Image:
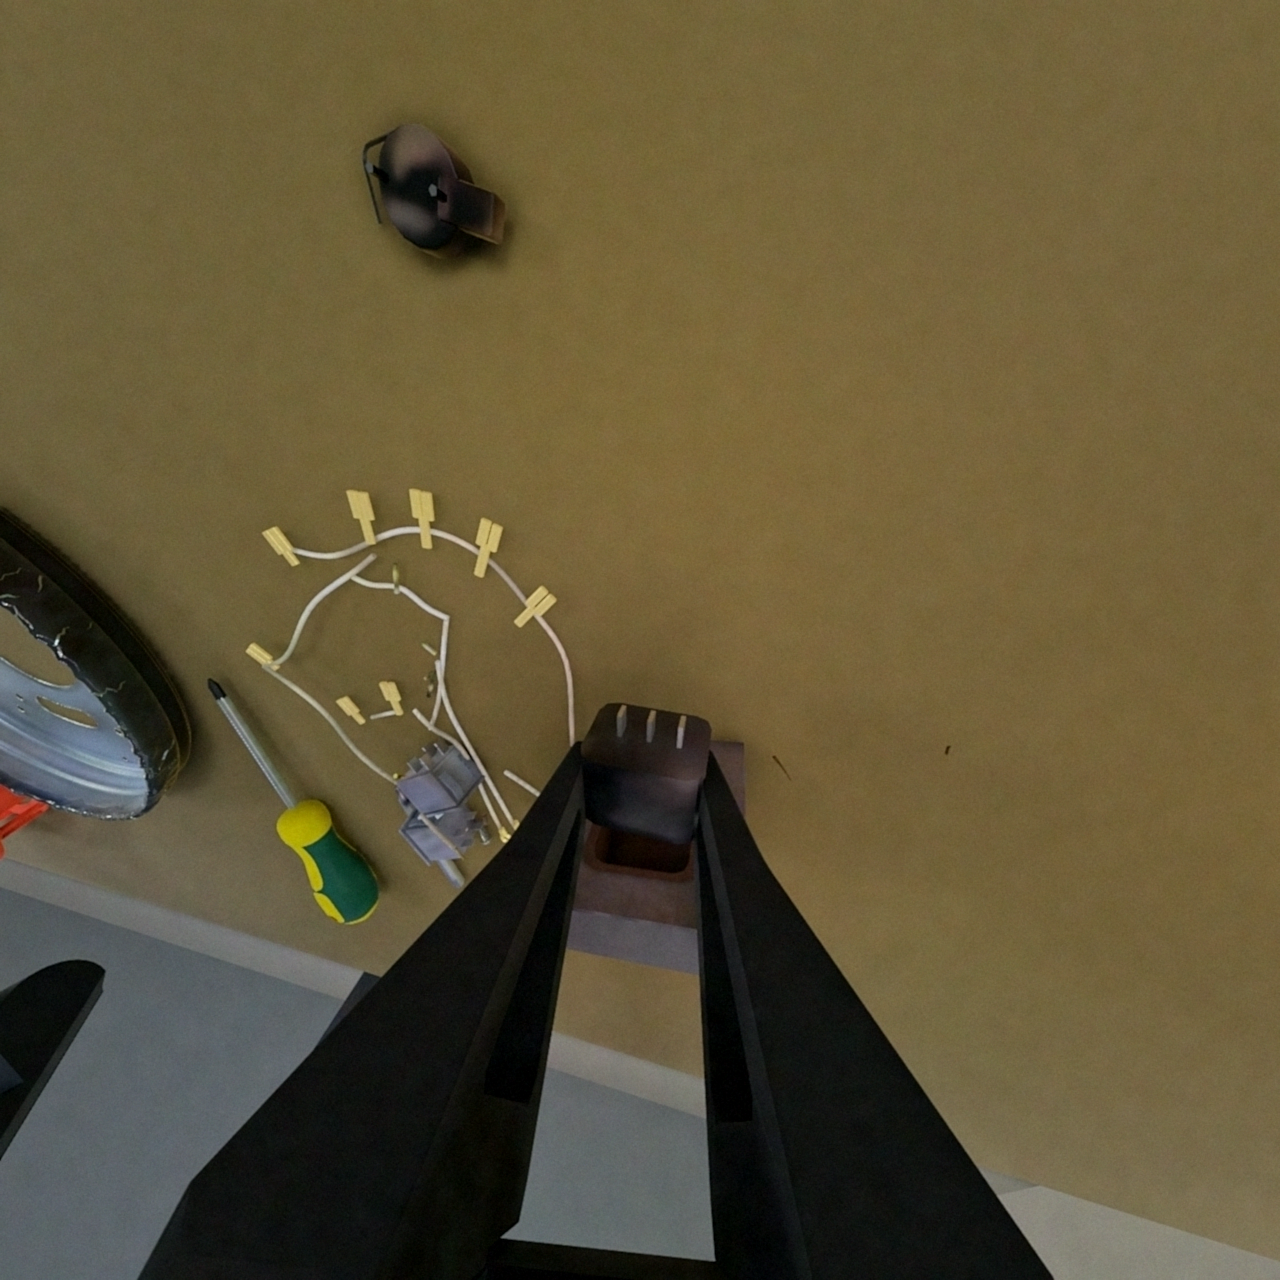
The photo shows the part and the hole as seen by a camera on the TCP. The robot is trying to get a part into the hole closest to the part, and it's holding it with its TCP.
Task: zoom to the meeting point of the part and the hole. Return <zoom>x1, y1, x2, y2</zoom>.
<zoom>420, 560, 930, 1070</zoom>
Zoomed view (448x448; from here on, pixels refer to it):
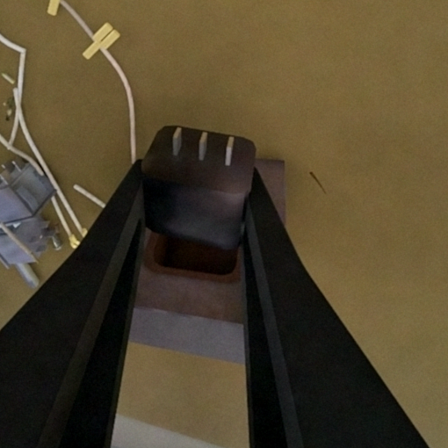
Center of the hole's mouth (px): [197, 240]
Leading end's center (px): [198, 209]
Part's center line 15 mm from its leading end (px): [199, 172]
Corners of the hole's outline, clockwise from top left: [166, 210], [241, 218], [235, 277], [149, 264]
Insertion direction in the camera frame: [0.08, 0.86, 0.50]
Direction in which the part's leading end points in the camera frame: [-0.02, 0.87, 0.50]
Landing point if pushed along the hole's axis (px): [205, 280]
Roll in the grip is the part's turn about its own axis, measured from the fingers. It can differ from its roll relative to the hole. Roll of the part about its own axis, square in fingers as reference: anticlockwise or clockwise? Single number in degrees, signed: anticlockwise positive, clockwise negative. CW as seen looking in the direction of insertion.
-11
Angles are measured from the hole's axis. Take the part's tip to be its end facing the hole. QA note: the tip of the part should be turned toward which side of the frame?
Right
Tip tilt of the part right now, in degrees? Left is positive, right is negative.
+6°
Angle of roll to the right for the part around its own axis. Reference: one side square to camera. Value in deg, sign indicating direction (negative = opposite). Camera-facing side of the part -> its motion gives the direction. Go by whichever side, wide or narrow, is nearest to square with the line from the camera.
-11
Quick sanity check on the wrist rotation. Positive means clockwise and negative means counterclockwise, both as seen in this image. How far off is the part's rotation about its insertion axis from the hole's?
3°
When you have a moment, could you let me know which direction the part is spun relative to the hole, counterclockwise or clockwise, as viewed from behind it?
Clockwise
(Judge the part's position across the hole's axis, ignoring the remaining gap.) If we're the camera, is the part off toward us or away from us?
toward us
